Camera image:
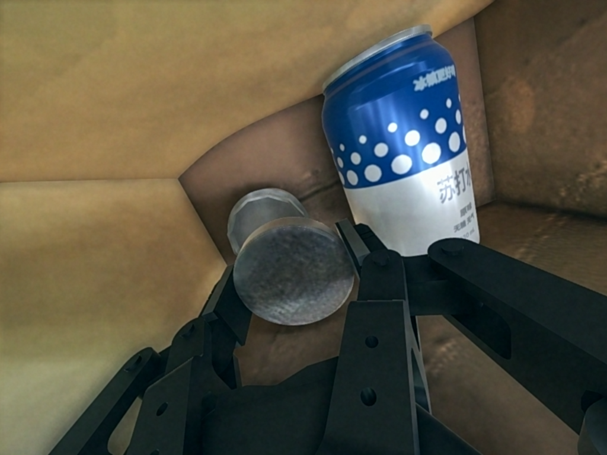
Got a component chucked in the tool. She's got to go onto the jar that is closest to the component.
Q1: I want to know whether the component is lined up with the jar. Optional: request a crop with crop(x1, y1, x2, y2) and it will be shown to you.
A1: crop(180, 150, 390, 360)
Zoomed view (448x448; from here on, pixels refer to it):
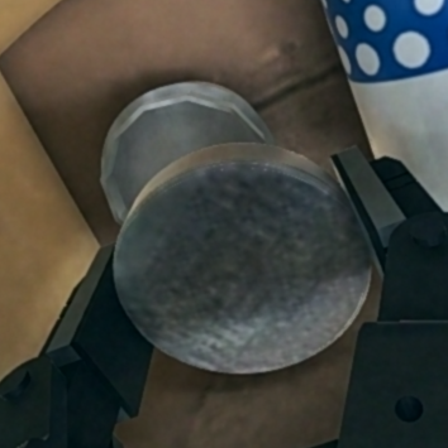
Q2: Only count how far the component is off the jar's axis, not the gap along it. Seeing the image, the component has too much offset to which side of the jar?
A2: The right
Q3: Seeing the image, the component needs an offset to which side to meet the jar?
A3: The left
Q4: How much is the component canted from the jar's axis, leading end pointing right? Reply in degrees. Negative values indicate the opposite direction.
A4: 0.2
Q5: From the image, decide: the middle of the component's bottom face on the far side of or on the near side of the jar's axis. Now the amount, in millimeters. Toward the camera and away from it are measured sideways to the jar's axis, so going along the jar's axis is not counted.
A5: 5.8 mm to the far side
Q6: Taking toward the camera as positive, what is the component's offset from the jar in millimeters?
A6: -5.8 mm
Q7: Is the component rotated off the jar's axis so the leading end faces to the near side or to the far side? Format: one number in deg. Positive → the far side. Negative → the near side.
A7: -4.9
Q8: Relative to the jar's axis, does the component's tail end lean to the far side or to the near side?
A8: Far side
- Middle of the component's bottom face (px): (244, 250)
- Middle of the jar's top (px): (188, 181)
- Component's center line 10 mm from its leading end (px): (243, 276)
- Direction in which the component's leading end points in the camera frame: [-0.04, -0.39, 0.92]
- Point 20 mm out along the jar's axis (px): (180, 209)
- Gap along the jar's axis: 26.7 mm
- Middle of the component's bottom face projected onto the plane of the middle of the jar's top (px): (242, 206)
